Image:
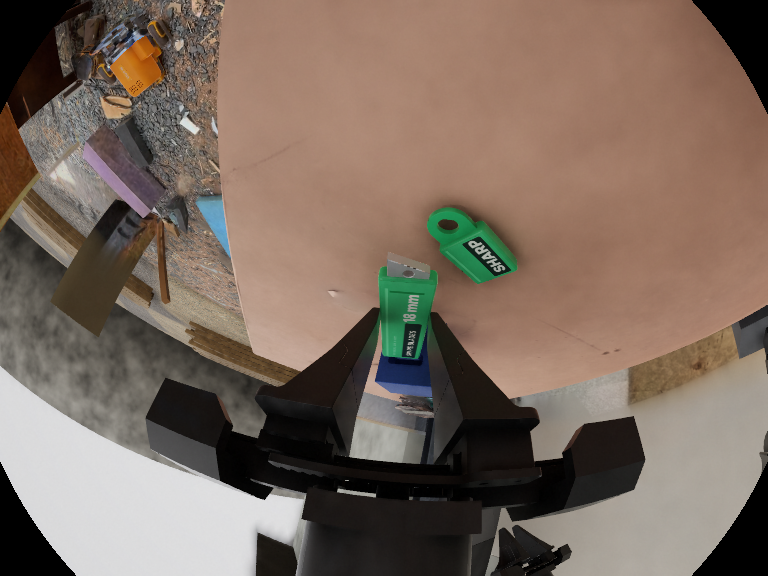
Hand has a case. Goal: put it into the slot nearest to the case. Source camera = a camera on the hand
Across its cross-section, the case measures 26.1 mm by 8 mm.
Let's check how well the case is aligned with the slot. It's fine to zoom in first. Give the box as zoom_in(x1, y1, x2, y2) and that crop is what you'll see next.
zoom_in(280, 260, 460, 440)
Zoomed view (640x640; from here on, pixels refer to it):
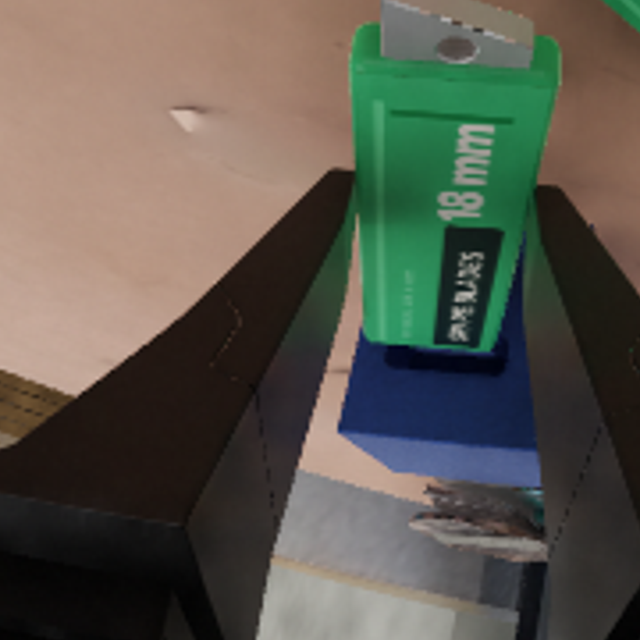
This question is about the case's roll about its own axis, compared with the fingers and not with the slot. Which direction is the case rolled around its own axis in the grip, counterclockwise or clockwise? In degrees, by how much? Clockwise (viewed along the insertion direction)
0°
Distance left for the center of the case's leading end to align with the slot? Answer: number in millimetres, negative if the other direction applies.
0
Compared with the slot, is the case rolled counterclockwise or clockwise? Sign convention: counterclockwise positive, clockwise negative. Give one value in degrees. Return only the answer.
7
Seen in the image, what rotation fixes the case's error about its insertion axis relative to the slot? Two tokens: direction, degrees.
clockwise 7
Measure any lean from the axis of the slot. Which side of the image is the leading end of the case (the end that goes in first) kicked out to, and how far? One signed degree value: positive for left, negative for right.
20°
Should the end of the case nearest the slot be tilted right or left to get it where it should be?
right
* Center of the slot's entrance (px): (445, 352)
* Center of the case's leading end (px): (430, 331)
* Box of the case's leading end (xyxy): [365, 308, 494, 353]
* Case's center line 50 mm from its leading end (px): (441, 213)
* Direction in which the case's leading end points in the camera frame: [0.02, 0.56, 0.82]
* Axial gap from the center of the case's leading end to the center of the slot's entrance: 11 mm
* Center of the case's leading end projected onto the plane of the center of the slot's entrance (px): (447, 350)
